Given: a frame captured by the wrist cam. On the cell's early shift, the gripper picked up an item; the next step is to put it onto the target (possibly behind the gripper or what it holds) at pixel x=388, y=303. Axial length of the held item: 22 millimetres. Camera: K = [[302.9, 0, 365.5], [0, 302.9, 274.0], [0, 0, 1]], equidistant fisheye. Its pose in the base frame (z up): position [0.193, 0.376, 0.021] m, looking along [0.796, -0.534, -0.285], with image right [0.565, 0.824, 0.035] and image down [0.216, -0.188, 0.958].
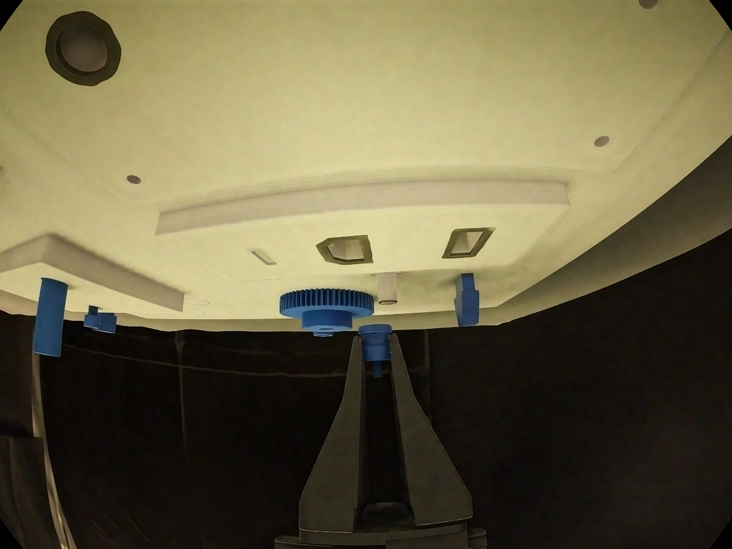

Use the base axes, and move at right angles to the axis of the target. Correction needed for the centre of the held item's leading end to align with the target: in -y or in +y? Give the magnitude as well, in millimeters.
+y, 6 mm

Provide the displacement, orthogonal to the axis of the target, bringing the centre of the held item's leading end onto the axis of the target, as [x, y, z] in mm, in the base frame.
[1.6, 6.4, 0.0]

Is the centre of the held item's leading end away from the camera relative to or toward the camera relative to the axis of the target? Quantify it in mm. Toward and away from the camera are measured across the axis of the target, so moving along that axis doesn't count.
Hard to tell from this view: probably between 5 mm toward and 5 mm away. A closer look or another angle would help.

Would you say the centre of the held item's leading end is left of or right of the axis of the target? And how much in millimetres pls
left, 6 mm

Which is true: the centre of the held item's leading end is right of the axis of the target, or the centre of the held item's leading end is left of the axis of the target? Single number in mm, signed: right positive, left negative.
-6

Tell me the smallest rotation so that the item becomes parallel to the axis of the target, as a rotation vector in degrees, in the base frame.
[1, 0, 0]

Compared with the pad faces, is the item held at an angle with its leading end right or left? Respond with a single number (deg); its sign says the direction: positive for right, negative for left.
0

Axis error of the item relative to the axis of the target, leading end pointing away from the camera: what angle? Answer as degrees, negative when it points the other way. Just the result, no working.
+1

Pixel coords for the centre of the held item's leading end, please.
(374, 326)

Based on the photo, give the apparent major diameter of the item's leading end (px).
34 px

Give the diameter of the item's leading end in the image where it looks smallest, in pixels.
4 px

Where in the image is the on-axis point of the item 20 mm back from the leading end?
(377, 371)

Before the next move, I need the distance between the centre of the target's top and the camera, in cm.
13.3 cm

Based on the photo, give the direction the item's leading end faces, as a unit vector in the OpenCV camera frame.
[-0.05, -0.95, 0.30]

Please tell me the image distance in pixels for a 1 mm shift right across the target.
2.3

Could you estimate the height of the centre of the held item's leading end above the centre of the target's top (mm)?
10 mm

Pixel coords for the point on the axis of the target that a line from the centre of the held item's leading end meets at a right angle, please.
(389, 325)

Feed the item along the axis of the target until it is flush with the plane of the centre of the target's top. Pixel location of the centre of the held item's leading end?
(373, 304)
